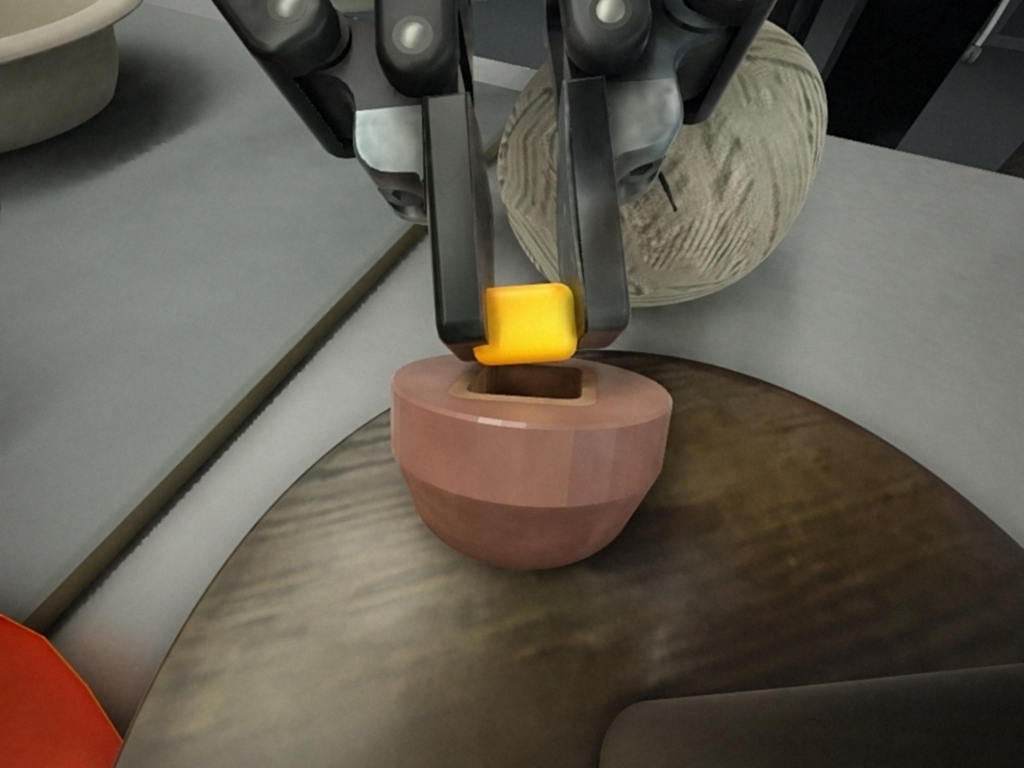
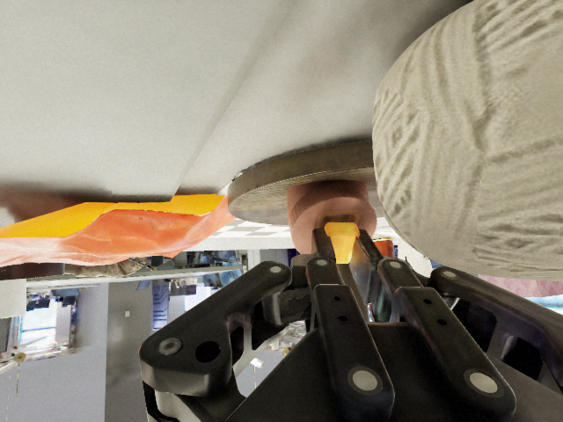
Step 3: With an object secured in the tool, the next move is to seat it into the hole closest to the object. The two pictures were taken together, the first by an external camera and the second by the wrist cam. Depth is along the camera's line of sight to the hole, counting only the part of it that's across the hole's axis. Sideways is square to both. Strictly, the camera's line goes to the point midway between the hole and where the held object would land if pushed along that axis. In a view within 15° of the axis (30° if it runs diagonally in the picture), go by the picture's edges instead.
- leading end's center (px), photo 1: (532, 358)
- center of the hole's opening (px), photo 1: (530, 378)
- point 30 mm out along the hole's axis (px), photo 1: (544, 195)
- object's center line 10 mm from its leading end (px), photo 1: (528, 299)
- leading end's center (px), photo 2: (336, 236)
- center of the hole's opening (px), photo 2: (334, 231)
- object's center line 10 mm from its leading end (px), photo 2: (339, 248)
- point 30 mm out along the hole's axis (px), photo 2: (351, 274)
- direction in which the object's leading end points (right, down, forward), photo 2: [0.02, -0.56, 0.83]
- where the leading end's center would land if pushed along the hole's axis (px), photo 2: (335, 231)
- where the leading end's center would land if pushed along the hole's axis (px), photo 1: (531, 378)

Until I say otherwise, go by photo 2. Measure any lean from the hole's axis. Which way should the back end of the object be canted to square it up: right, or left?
It should be canted right.

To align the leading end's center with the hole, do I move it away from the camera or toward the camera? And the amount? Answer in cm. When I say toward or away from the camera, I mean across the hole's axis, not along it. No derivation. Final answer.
0.0 cm

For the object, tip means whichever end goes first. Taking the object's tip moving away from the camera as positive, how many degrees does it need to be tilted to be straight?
-8°

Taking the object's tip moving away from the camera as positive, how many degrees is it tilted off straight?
8°

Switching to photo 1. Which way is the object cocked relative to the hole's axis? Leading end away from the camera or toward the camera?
toward

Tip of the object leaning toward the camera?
Yes

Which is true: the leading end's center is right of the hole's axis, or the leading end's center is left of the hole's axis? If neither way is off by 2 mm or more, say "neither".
neither
